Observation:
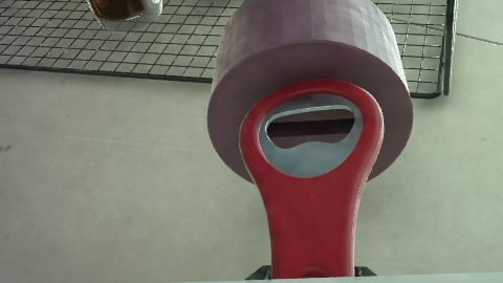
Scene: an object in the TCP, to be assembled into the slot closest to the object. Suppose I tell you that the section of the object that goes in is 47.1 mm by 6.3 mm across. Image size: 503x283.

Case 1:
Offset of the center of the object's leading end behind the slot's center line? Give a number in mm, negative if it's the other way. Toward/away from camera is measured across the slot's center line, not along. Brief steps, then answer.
Leading end at (309, 83), slot at (310, 128)
Gap along the axis ≈ 0.8 mm
Pushed straight in, it lands at (309, 82)
Its miss has a component of 45.7 px toward the viewer
Scale that way ≈ 2.11 px/mm
Offset = 45.7 / 2.11 = 21.7 mm
So: -21.7

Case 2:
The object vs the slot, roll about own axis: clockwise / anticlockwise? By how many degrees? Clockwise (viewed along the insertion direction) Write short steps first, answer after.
Across its leading end, its midline runs from (287, 86) to (332, 80)
Matched to the slot, that would run from (286, 84) to (332, 82)
So it's rolled about 6° anticlockwise
So: 6° anticlockwise

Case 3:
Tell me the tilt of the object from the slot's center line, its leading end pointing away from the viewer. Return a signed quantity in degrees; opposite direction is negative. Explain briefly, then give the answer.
If it were straight, the object would be seen about 37° from end-on
It's seen about 38° from end-on
Its back end leans 38 - 37 = 1° away from the viewer, so its leading end points toward the viewer
So: -1

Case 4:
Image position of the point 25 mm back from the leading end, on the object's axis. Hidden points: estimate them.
(310, 131)

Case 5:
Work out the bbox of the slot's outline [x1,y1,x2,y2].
[247, 117, 373, 138]

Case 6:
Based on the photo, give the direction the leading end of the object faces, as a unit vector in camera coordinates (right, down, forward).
[0.00, -0.68, 0.73]

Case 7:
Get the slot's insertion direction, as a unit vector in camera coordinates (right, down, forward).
[-0.01, -0.66, 0.75]

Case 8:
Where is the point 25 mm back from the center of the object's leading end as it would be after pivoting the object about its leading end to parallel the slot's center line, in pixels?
(311, 130)
